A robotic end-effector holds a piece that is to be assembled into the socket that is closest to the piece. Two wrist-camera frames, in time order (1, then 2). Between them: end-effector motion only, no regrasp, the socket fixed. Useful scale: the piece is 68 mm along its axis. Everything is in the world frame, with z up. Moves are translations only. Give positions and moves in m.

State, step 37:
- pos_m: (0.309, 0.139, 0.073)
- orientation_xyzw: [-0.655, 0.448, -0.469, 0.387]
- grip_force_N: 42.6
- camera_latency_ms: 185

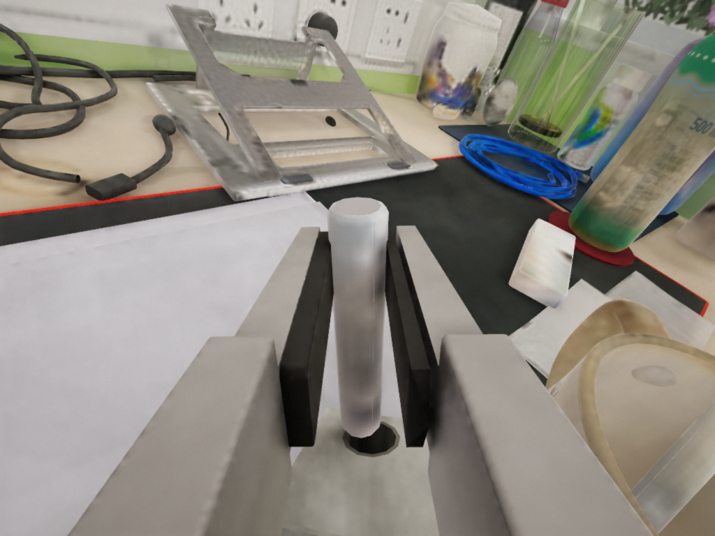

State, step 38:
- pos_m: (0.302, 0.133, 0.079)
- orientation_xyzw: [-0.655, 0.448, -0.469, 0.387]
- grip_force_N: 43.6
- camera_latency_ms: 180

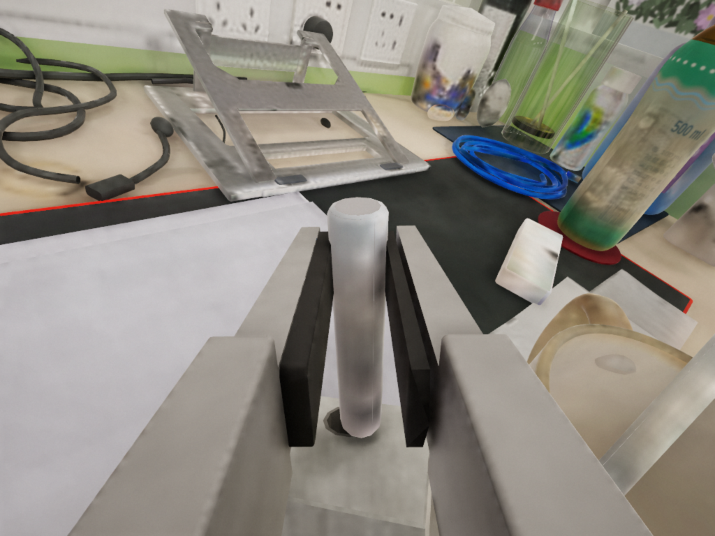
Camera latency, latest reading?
180 ms
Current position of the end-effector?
(0.302, 0.133, 0.079)
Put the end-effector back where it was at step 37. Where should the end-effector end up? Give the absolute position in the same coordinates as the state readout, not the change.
(0.309, 0.139, 0.073)
